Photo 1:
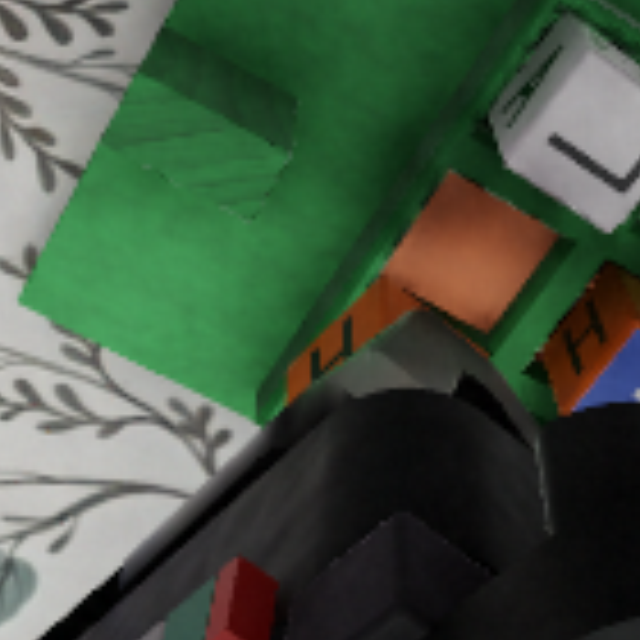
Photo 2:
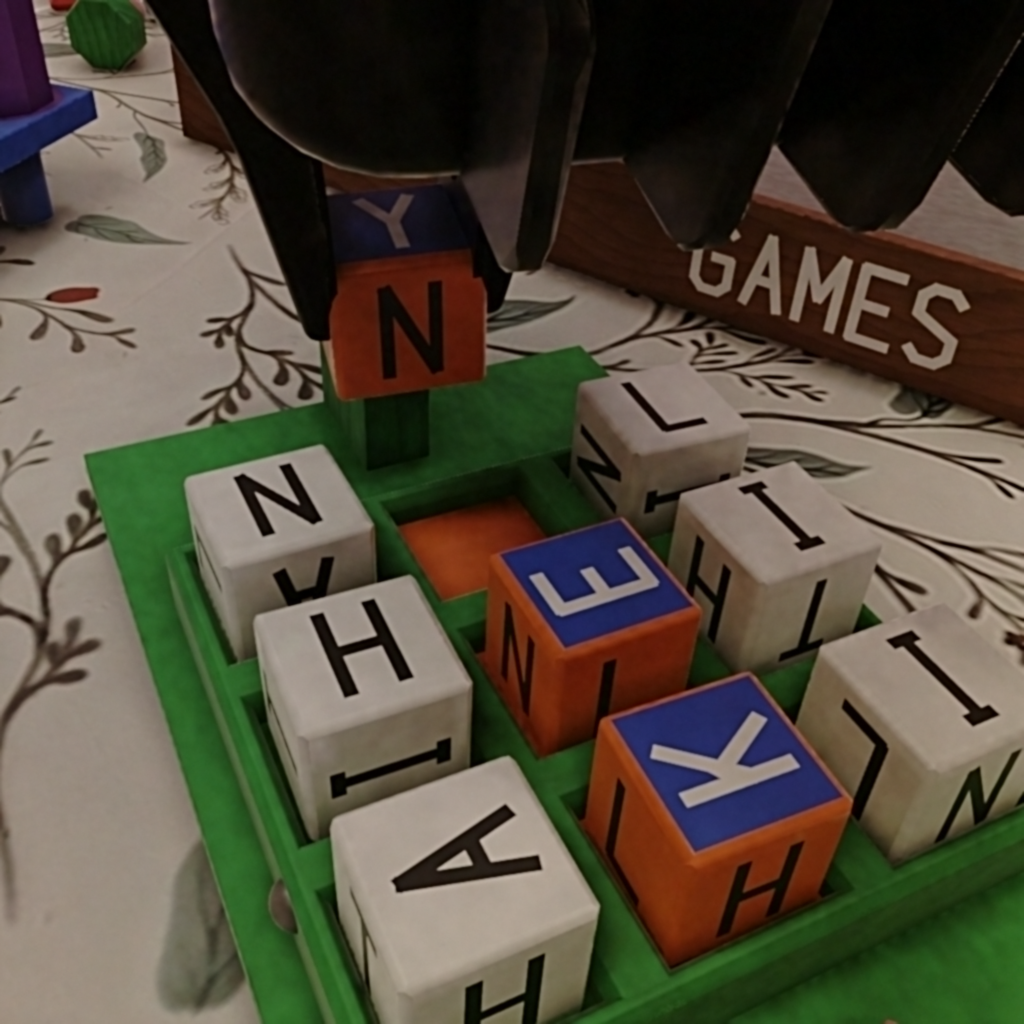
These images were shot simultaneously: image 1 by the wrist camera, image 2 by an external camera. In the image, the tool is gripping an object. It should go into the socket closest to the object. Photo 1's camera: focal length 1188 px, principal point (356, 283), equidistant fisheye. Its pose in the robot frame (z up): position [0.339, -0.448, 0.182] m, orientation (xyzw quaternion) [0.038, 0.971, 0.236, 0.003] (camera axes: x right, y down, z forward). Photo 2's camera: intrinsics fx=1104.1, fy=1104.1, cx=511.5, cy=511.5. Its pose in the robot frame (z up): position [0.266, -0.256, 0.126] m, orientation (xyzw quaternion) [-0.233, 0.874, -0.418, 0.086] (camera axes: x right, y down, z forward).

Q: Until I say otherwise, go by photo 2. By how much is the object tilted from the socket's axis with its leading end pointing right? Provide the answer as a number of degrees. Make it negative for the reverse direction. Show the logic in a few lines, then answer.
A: Leading end at (399, 353)
20 mm back along its center line: (392, 221)
If it were straight, that would be at (396, 217)
The difference has a component of 3.4 px left
At about 7.94 px/mm, that's 3.4 / 7.94 = 0.4 mm
Its tail end leans asin(0.4 / 20) = 1° that way, so its leading end points right
=> 1
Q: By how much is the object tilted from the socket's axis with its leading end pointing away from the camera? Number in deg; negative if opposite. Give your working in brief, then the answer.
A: Leading end at (399, 353)
20 mm back along its center line: (392, 221)
If it were straight, that would be at (396, 217)
The difference has a component of 3.4 px toward the camera
At about 3.44 px/mm, that's 3.4 / 3.44 = 1.0 mm
Its tail end leans asin(1.0 / 20) = 3° that way, so its leading end points away from the camera
=> 3
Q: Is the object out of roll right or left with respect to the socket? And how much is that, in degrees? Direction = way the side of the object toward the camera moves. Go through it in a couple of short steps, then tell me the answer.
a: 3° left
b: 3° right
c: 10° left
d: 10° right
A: Across its leading end, its midline runs from (327, 363) to (469, 344)
Matched to the socket, that would run from (330, 370) to (465, 337)
So it's rolled about 10° left
=> c
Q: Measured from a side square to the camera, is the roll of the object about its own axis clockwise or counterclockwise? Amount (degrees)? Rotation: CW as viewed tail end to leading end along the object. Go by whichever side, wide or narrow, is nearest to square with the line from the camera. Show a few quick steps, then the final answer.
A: Across its leading end, its midline runs from (327, 363) to (469, 344)
Square to the camera, that would run from (326, 356) to (471, 350)
So it's rolled about 10° counterclockwise
=> 10° counterclockwise
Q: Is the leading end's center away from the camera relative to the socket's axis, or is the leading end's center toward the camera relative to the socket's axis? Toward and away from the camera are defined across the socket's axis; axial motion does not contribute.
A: Away
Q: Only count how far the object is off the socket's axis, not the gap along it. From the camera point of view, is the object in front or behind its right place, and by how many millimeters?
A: Behind, 6.8 mm
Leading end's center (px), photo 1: (387, 361)
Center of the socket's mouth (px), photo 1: (471, 265)
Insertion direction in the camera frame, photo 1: [-0.01, -0.46, 0.89]
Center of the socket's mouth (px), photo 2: (482, 527)
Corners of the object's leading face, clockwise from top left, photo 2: (316, 324), (452, 306), (487, 384), (339, 406)
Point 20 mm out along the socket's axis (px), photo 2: (486, 417)
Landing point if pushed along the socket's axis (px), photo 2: (402, 498)
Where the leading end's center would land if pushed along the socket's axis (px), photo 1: (381, 274)
